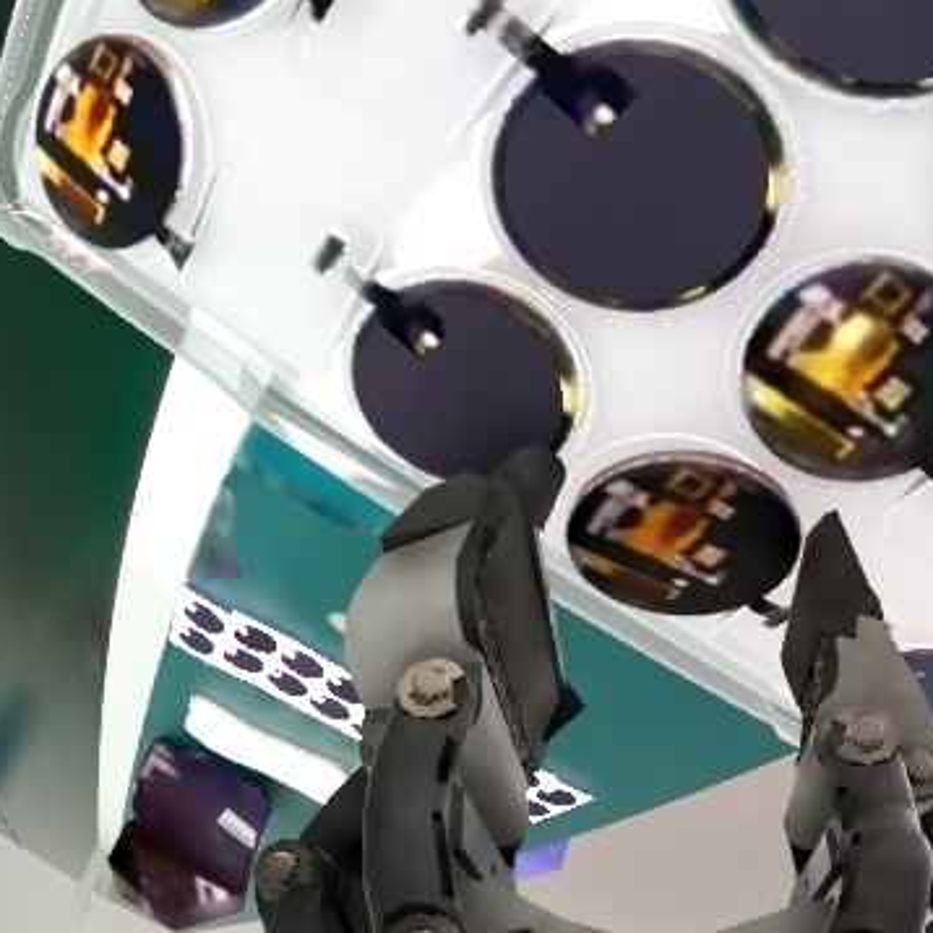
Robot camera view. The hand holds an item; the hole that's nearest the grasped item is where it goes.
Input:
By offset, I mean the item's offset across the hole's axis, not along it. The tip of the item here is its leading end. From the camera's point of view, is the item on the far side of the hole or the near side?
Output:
The near side
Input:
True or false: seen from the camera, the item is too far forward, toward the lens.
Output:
True
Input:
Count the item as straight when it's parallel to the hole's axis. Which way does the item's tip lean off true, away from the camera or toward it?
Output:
Toward
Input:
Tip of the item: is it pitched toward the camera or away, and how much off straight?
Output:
Toward, 6°
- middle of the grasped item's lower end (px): [683, 536]
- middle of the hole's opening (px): [669, 535]
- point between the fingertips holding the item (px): [683, 537]
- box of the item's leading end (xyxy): [566, 447, 801, 605]
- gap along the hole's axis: 6.7 mm
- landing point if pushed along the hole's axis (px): [684, 514]
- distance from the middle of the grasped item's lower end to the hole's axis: 6.7 mm
